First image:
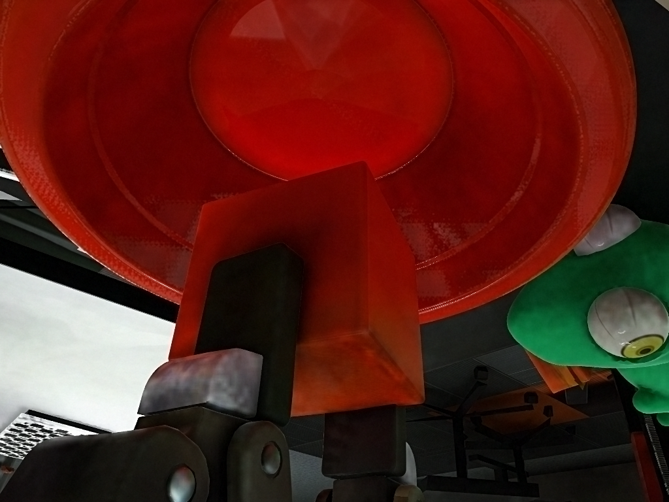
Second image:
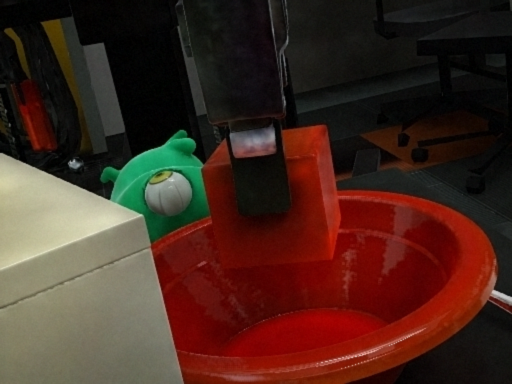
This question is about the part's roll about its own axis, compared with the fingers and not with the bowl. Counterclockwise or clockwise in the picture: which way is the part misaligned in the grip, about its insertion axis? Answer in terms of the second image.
clockwise
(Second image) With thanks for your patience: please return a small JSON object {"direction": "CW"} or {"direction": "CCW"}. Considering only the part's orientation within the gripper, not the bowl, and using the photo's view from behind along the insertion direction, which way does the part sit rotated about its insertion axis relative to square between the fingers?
{"direction": "CW"}
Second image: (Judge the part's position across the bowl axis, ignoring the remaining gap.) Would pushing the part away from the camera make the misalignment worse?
Yes
